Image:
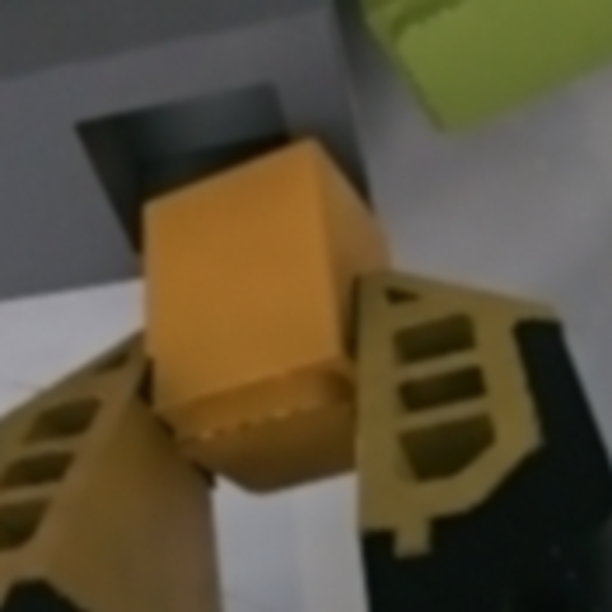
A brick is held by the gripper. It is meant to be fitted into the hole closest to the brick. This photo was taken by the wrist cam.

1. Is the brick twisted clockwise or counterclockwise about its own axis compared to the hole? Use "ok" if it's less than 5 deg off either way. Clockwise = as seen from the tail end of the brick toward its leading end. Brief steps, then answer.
Across its leading end, its midline runs from (190, 250) to (353, 189)
Matched to the hole, that would run from (181, 237) to (360, 203)
So it's rolled about 15° counterclockwise
Answer: counterclockwise
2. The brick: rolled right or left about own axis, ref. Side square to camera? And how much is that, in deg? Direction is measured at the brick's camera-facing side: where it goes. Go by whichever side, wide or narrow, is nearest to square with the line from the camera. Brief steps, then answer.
Across its leading end, its midline runs from (190, 250) to (353, 189)
Square to the camera, that would run from (178, 229) to (361, 211)
So it's rolled about 24° left
Answer: left, 24 deg
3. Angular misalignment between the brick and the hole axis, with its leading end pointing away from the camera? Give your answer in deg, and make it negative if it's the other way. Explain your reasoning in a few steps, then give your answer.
Leading end at (269, 221)
30 mm back along its center line: (284, 375)
If it were straight, that would be at (279, 363)
The difference has a component of 12.5 px farther from the camera
At about 3.67 px/mm, that's 12.5 / 3.67 = 3.4 mm
Its tail end leans asin(3.4 / 30) = 7° that way, so its leading end points closer to the camera
Answer: -7
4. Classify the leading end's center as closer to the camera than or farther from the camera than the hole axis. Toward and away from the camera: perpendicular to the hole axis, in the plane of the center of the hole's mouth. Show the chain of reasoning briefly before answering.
Leading end at (269, 221), hole at (198, 175)
Gap along the axis ≈ 4.4 mm
Pushed straight in, it lands at (268, 202)
Its miss has a component of 29.4 px farther from the camera
Scale that way ≈ 4.1 px/mm
Offset = 29.4 / 4.1 = 7.2 mm
Answer: farther
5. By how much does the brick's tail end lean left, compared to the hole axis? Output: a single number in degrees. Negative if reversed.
-2
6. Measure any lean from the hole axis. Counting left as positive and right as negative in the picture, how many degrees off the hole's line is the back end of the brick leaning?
-2°
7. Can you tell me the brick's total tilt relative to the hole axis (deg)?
7 deg
